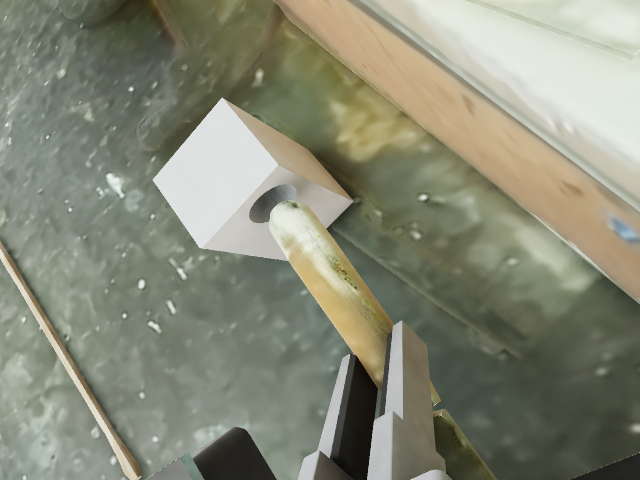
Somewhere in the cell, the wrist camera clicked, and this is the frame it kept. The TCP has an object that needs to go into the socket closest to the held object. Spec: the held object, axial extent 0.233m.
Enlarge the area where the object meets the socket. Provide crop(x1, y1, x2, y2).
crop(150, 120, 410, 380)
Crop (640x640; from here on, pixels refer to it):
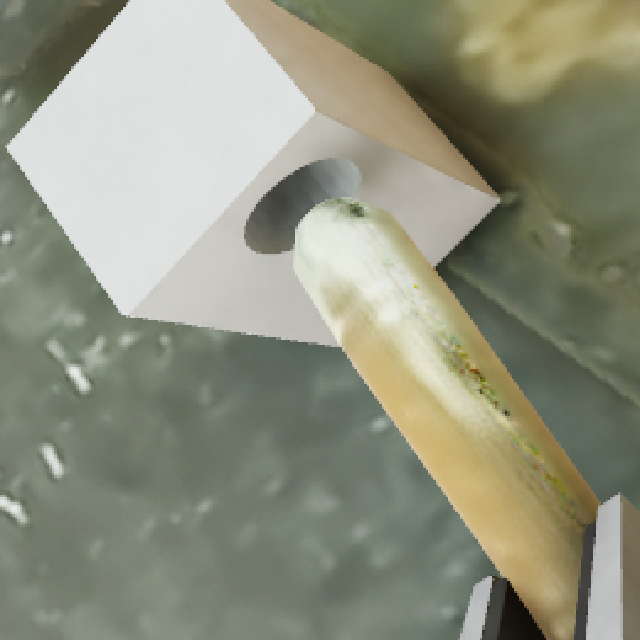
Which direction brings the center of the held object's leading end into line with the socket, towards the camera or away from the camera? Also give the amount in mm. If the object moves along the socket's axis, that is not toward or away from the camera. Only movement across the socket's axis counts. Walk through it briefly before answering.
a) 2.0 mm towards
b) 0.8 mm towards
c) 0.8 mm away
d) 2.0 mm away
Leading end at (326, 217), socket at (303, 207)
Gap along the axis ≈ 5.3 mm
Pushed straight in, it lands at (309, 195)
Its miss has a component of 5.5 px towards the camera
Scale that way ≈ 2.82 px/mm
Offset = 5.5 / 2.82 = 2.0 mm
Final answer: d
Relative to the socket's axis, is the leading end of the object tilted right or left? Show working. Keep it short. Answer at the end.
Leading end at (326, 217)
50 mm back along its center line: (494, 459)
If it were straight, that would be at (512, 447)
The difference has a component of 21.3 px left
At about 6.61 px/mm, that's 21.3 / 6.61 = 3.2 mm
Its back end leans asin(3.2 / 50) = 4° that way, so its leading end points right
Final answer: right
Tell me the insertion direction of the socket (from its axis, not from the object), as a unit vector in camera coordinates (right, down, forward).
[-0.59, -0.72, 0.37]
